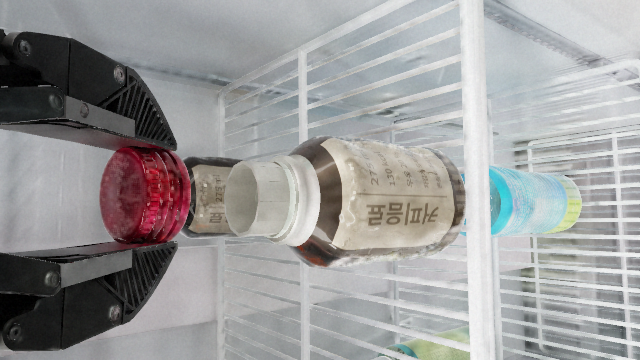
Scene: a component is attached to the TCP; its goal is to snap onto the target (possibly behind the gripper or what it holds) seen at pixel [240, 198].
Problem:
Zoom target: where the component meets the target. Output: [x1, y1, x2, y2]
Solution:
[90, 60, 340, 310]
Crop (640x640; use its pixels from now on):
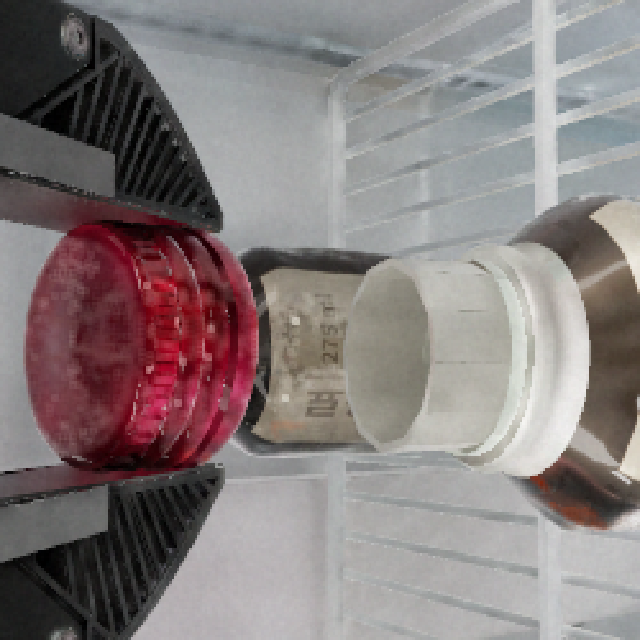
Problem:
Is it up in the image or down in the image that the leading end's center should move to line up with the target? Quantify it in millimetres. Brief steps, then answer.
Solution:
Leading end at (192, 348), target at (386, 354)
Gap along the axis ≈ 29.5 mm
Pushed straight on, it lands at (359, 351)
Its miss has a component of 3.3 px up in the image
Scale that way ≈ 5.77 px/mm
Offset = 3.3 / 5.77 = 0.6 mm
=> 0.6 mm down
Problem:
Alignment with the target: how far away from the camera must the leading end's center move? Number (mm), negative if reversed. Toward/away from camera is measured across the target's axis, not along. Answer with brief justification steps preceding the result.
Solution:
Leading end at (192, 348), target at (386, 354)
Gap along the axis ≈ 29.5 mm
Pushed straight on, it lands at (359, 351)
Its miss has a component of 26.2 px away from the camera
Scale that way ≈ 2.68 px/mm
Offset = 26.2 / 2.68 = 9.8 mm
=> -9.8
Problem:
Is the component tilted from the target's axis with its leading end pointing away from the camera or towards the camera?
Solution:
Away
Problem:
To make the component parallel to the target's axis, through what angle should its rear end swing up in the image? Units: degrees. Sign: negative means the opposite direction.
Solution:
0
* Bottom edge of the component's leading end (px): (187, 467)
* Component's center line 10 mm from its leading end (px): (134, 346)
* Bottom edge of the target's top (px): (383, 452)
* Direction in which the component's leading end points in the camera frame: [0.61, 0.05, 0.79]
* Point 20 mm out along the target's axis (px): (273, 353)
